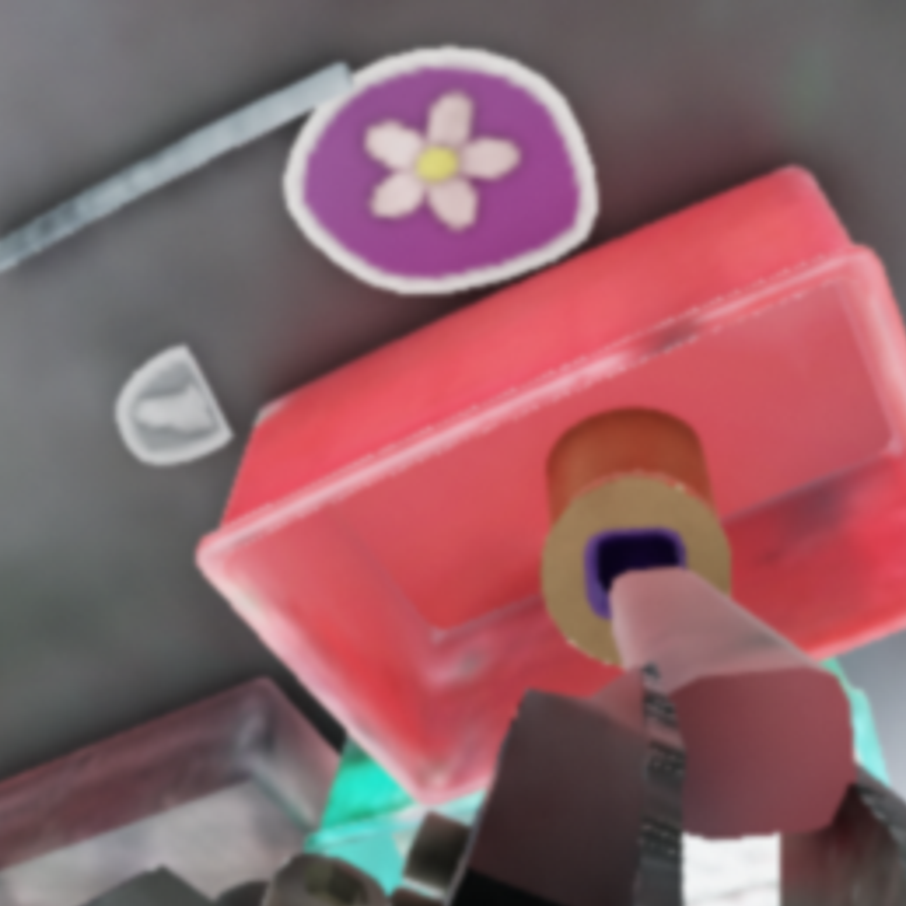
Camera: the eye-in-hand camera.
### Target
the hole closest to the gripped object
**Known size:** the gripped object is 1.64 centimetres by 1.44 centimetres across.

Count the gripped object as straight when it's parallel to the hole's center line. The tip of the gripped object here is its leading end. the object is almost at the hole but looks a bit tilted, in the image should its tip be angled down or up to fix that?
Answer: its tip should be angled up.
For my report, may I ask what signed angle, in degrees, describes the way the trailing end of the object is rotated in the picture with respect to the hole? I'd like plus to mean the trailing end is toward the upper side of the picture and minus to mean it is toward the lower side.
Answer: +3°
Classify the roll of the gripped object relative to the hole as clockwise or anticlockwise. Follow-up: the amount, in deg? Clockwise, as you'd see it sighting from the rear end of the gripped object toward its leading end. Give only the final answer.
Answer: anticlockwise, 1 degree
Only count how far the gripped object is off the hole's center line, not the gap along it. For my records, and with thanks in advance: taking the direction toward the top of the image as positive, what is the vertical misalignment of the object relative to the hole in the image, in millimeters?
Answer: -3.8 mm
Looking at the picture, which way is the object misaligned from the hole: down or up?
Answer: Down
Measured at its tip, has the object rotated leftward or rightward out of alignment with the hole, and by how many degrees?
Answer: Leftward, 4°
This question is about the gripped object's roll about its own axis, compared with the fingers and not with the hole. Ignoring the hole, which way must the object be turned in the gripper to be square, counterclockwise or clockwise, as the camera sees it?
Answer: It must be turned clockwise in the gripper.
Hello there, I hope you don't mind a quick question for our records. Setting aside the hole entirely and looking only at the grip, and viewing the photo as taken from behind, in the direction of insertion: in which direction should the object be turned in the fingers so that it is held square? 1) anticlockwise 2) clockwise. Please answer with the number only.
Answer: 2
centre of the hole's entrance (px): x=636, y=573
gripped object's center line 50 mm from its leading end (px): x=681, y=645
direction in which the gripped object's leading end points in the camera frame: [-0.15, -0.05, 0.99]
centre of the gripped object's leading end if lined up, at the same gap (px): x=634, y=588
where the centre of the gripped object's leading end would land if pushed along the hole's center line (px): x=656, y=592
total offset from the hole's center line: 5.5 mm
